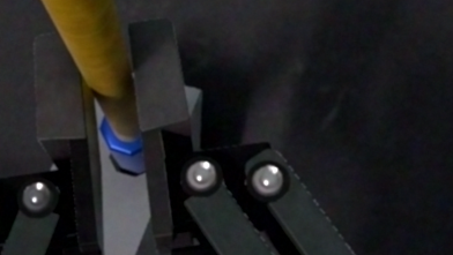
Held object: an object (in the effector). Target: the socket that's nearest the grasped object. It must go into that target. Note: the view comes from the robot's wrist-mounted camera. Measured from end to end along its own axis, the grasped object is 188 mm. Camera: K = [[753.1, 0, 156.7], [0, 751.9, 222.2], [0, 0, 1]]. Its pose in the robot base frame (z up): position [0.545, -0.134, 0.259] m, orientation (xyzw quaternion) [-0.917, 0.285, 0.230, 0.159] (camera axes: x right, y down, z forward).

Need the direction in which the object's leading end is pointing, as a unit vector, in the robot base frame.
[-0.33, 0.38, -0.86]
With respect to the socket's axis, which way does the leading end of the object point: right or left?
right
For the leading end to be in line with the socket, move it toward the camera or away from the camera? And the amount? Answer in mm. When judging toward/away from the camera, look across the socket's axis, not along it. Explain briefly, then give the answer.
Leading end at [137, 148], socket at [134, 155]
Gap along the axis ≈ 15.8 mm
Pushed straight in, it lands at [140, 176]
Its miss has a component of 21.3 px toward the camera
Scale that way ≈ 2.66 px/mm
Offset = 21.3 / 2.66 = 8.0 mm
=> away, 8.0 mm
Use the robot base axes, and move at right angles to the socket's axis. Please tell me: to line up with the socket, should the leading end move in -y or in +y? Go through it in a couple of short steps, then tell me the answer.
Move right ≈ -1.3 mm, along [0.78, -0.36, -0.51]
Move away from the camera ≈ 8.0 mm, along [0.30, 0.93, -0.20]
y: -1.3 × -0.36 + 8.0 × 0.93 = 7.9 mm
=> +y
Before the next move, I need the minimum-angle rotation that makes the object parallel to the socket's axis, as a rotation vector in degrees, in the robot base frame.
[-19, 11, 12]
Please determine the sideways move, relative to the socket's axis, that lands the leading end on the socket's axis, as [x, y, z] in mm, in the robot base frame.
[1.4, 7.9, -0.9]
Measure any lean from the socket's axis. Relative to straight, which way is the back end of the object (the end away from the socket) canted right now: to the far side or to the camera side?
Camera side
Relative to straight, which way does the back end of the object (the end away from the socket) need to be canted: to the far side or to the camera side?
Far side
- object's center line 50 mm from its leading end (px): [126, 119]
